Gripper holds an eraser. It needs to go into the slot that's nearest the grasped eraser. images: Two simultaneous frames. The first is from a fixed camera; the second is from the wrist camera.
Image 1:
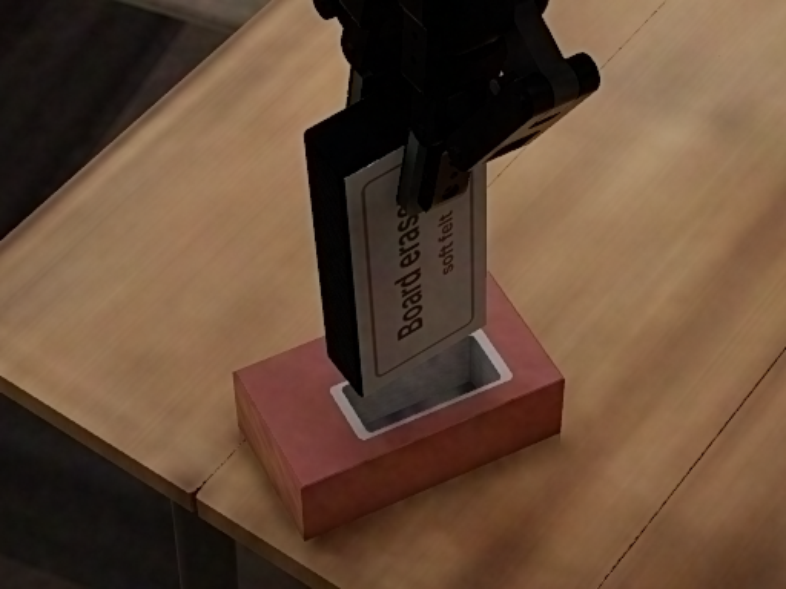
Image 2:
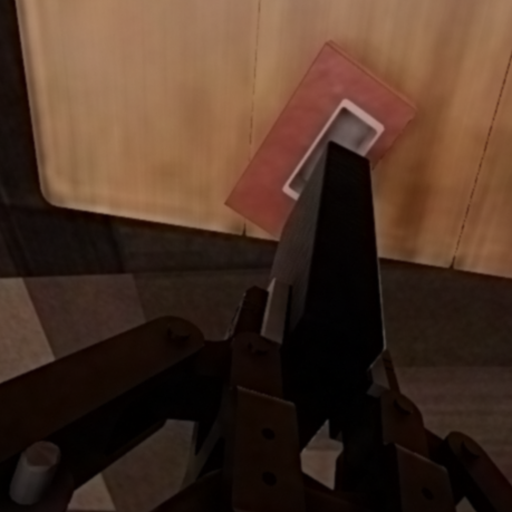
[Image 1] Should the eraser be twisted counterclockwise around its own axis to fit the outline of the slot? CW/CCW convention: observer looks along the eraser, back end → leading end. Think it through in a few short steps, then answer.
Across its leading end, its midline runs from (344, 378) to (470, 304)
Matched to the slot, that would run from (339, 371) to (475, 310)
So it's rolled about 7° counterclockwise
Final answer: no
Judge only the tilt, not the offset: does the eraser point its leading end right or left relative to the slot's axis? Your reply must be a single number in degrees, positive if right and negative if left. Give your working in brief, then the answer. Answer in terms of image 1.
Leading end at (407, 341)
50 mm back along its center line: (403, 264)
If it were straight, that would be at (406, 252)
The difference has a component of 3.3 px left
At about 2.85 px/mm, that's 3.3 / 2.85 = 1.2 mm
Its back end leans asin(1.2 / 50) = 1° that way, so its leading end points right
Final answer: 1
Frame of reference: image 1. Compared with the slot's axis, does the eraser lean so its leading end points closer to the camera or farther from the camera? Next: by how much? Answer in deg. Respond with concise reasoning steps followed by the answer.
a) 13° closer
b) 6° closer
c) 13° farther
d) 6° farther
If it were straight, the eraser would be seen about 39° from end-on
It's seen about 33° from end-on
Its back end leans 39 - 33 = 6° closer to the camera, so its leading end points farther from the camera
Final answer: d
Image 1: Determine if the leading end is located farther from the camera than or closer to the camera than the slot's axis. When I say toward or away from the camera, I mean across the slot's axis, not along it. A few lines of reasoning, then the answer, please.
Image 1: leading end at (407, 341), slot at (421, 383)
Image 2: leading end at (324, 195), slot at (331, 160)
Let g be the gap along the axis, d the offset away from image 1's camera, and s the offset to the right in image 1
s ≈ -5.1 mm
In image 1 it looks 15.5 mm out along the axis: 0.61 g + 0.79 d = 15.5
In image 2 it looks 18.3 mm out along the axis: 0.27 g - 0.71 d - 0.65 s = 18.3
Solving: g = 35.3 mm, d = -7.7 mm
Final answer: closer
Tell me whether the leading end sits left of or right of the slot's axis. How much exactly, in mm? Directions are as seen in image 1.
left, 5.1 mm
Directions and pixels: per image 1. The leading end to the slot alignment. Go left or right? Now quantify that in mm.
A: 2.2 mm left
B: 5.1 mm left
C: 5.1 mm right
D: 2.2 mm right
C
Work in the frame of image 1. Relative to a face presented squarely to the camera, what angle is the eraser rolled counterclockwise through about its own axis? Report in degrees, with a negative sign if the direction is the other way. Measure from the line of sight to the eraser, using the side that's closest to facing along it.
32
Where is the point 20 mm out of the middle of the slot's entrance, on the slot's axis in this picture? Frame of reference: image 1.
(421, 350)
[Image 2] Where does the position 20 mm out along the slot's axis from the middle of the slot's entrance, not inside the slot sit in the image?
(328, 169)
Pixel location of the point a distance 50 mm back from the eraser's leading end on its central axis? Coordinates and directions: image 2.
(318, 244)
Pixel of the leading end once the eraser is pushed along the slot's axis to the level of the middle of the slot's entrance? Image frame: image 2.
(329, 175)
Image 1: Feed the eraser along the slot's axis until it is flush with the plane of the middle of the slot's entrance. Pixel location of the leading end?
(408, 399)
